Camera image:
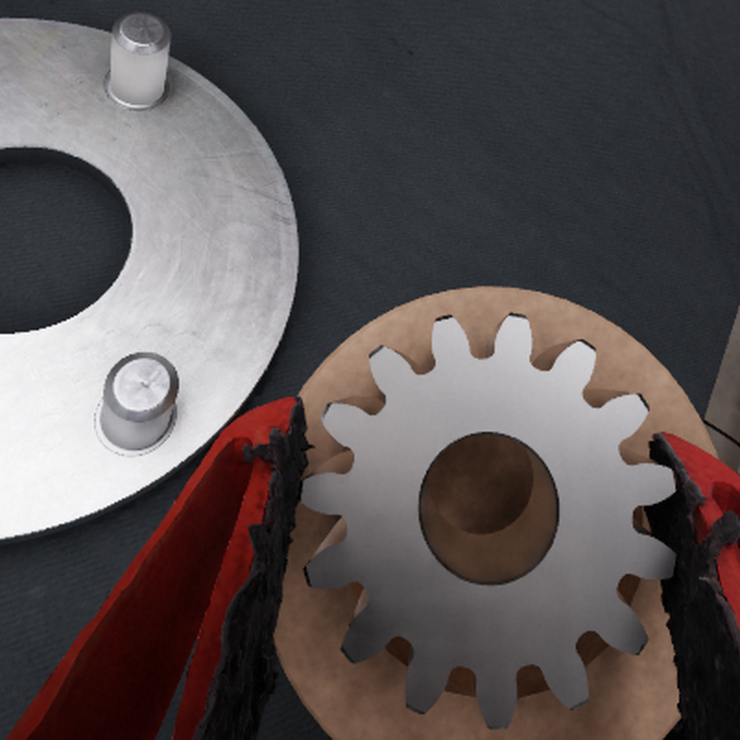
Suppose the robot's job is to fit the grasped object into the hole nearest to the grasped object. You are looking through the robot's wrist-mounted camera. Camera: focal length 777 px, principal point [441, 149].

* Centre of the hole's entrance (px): [494, 529]
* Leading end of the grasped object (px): [480, 476]
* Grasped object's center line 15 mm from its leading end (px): [484, 492]
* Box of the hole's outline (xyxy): [345, 375, 642, 701]
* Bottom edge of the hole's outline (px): [496, 701]
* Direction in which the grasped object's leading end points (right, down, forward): [0.01, 0.27, 0.96]
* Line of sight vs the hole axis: 12°
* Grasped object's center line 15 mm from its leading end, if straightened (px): [485, 495]
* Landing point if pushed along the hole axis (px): [478, 469]
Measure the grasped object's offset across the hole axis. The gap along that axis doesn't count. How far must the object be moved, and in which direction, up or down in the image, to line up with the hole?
8.3 mm down
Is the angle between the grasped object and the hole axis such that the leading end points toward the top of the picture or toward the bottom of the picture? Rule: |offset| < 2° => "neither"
neither
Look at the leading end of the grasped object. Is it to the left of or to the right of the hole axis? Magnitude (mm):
2.2 mm left
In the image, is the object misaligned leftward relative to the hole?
Yes
